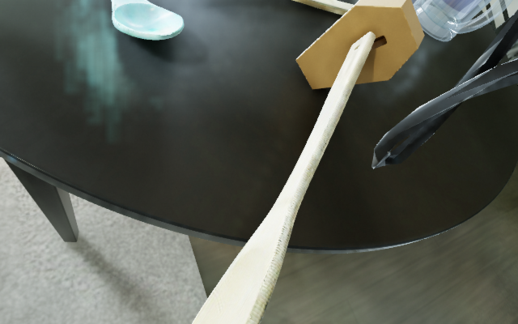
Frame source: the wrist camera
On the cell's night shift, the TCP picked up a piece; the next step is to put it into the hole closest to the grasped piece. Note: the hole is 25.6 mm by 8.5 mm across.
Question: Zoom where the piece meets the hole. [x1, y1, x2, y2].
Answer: [310, 0, 410, 100]
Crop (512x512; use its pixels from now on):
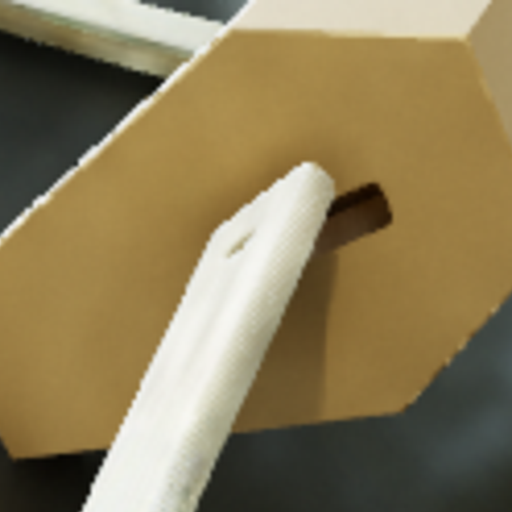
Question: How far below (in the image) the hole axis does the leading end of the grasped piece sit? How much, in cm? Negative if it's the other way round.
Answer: -0.4
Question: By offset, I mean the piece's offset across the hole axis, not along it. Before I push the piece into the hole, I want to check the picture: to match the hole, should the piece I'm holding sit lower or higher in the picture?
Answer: lower
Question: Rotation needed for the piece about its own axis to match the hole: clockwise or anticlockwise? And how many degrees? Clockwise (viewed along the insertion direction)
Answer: clockwise, 13 deg
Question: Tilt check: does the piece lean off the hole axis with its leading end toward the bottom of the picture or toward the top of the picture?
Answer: up
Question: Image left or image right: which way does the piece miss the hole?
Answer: Image left
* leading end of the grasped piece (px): [275, 206]
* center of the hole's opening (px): [319, 230]
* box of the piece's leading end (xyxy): [223, 160, 331, 248]
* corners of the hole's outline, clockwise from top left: [246, 238], [378, 178], [396, 222], [265, 279]
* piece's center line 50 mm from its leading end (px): [193, 371]
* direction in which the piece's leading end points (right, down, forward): [0.45, -0.75, 0.49]
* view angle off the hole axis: 26 deg
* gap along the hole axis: 0.4 cm
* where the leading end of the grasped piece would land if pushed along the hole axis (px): [282, 197]
